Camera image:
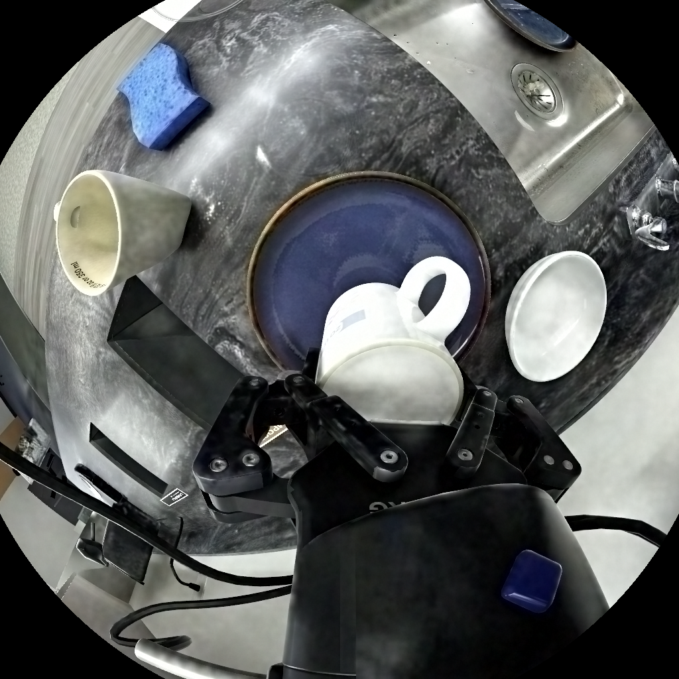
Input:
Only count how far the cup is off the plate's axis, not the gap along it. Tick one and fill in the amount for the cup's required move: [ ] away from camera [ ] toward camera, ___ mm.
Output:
Toward camera, 16.2 mm
